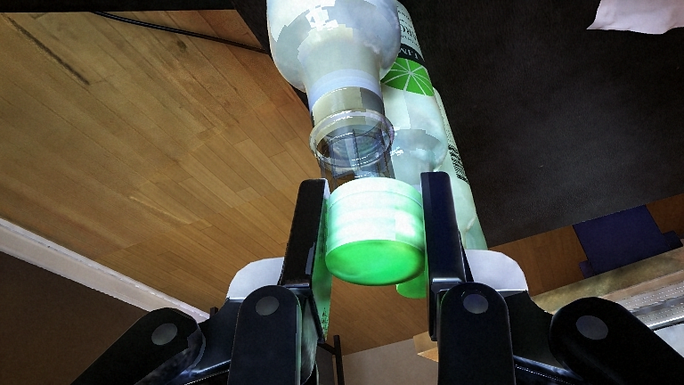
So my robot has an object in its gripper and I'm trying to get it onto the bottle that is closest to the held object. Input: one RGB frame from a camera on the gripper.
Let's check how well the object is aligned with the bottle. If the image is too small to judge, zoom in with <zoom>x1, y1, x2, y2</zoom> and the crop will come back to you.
<zoom>290, 110, 490, 310</zoom>
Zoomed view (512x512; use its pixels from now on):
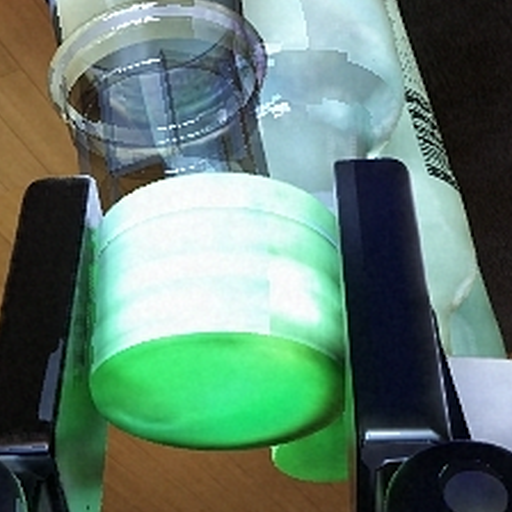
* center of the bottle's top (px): (178, 204)
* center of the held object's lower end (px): (218, 244)
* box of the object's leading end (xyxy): [94, 170, 343, 307]
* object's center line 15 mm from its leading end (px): (219, 374)
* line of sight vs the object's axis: 57°
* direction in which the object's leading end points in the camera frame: [0.03, -0.82, 0.57]
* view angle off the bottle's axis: 55°
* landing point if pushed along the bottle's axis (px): (207, 187)
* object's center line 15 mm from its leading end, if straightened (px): (241, 373)
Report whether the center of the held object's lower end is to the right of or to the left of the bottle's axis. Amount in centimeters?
right, 0.3 cm
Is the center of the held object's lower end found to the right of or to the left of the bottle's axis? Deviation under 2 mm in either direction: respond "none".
right
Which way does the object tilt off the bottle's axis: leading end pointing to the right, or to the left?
right
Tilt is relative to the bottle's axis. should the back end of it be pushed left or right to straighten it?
right
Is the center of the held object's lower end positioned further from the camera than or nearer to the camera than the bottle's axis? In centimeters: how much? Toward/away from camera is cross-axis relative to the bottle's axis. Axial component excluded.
nearer, 0.2 cm
